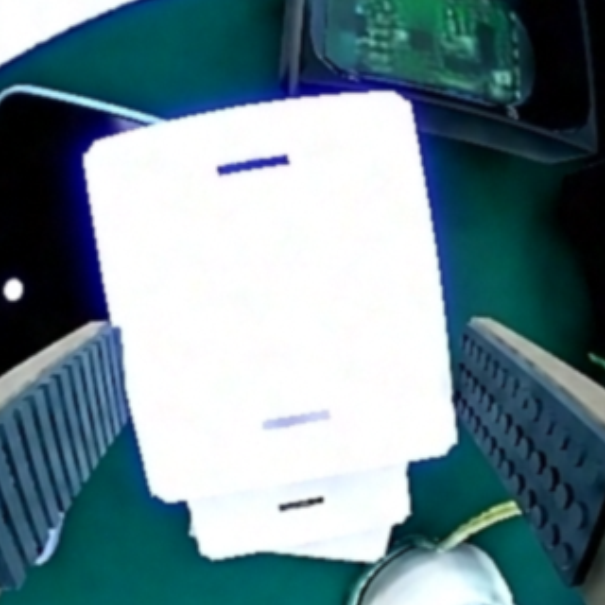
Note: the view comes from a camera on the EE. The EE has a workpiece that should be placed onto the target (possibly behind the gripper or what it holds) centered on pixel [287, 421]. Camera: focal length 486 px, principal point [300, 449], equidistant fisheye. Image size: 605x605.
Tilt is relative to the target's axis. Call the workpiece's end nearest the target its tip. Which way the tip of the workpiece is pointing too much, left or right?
It points too much to the right.

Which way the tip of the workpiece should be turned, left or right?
It should be turned to the left.

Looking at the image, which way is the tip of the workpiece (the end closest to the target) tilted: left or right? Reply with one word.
right

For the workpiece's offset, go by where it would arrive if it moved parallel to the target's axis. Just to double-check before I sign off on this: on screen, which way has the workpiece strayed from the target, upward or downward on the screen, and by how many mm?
Upward, 34.7 mm

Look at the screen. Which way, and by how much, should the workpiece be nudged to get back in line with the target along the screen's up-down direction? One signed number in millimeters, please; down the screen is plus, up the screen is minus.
+34.7 mm

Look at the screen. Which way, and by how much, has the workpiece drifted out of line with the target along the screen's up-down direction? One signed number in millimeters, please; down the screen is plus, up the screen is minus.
-34.7 mm

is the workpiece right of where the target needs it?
no

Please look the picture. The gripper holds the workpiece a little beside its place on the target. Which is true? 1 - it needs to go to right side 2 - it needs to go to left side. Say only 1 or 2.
1

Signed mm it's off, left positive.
5.6 mm
